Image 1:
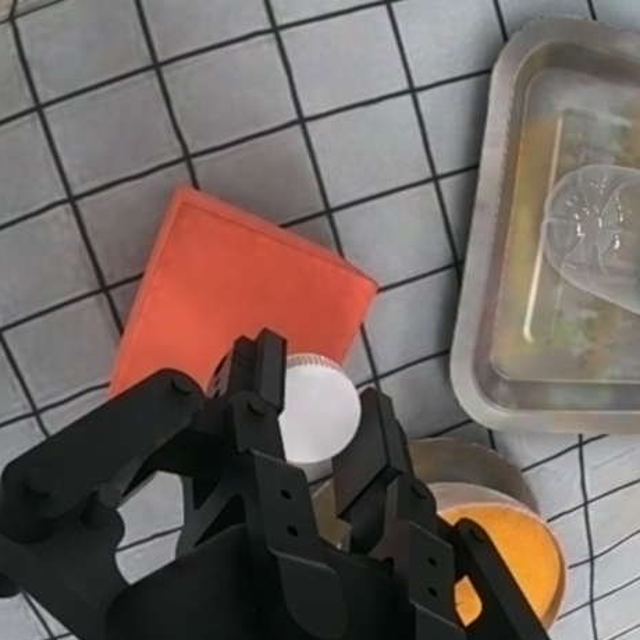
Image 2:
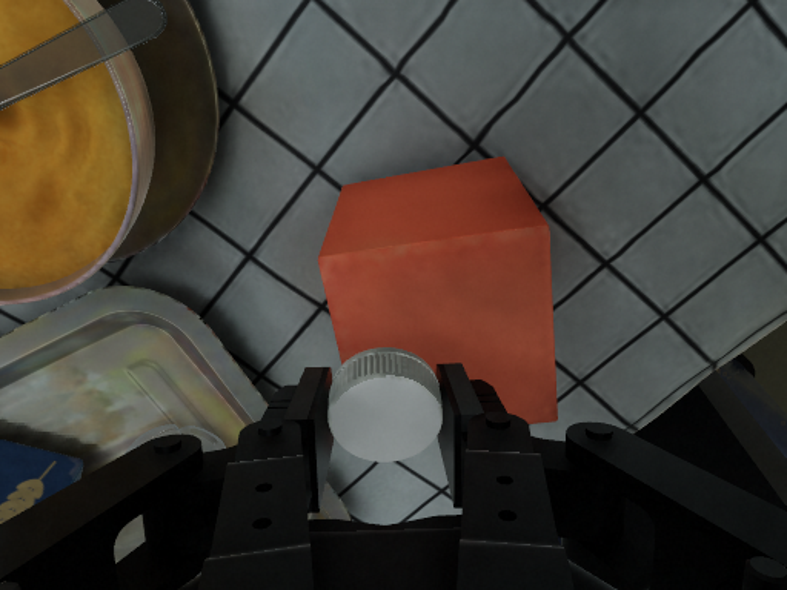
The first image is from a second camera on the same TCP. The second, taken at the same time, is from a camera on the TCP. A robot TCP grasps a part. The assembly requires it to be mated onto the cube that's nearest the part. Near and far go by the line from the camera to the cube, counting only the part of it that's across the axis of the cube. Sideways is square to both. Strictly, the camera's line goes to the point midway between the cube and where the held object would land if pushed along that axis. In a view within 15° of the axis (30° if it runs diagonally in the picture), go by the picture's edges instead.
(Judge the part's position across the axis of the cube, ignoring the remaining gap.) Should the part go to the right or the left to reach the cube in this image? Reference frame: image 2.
The right
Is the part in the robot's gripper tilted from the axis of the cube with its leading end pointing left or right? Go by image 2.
left
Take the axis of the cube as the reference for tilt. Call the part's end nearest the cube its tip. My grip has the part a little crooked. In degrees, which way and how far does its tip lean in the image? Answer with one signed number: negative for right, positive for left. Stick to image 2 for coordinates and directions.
3.1°
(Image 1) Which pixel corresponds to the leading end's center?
(302, 401)
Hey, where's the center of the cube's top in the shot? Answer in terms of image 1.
(239, 347)
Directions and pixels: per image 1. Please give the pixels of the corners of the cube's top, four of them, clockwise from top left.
(182, 200), (381, 283), (291, 474), (100, 411)
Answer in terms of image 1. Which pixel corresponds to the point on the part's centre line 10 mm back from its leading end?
(307, 414)
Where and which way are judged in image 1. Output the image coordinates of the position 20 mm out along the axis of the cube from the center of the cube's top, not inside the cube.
(247, 368)
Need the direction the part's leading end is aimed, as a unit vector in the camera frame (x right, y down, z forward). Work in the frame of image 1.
[-0.16, -0.32, 0.93]
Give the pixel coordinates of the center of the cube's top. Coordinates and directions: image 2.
(446, 345)
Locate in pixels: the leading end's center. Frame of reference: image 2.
(384, 391)
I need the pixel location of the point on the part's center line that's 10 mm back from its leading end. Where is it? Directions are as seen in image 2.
(385, 416)
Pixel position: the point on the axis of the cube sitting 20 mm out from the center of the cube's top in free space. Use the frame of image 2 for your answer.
(450, 384)
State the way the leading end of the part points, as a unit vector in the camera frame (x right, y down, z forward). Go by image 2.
[-0.03, -0.48, 0.88]
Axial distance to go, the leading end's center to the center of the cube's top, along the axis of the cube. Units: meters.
0.0234 m
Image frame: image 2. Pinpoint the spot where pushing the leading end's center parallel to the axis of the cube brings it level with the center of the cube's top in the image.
(387, 344)
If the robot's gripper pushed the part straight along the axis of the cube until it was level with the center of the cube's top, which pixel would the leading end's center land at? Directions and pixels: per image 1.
(287, 373)
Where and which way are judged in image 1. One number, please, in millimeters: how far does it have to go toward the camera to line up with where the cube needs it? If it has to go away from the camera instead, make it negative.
+14.7 mm
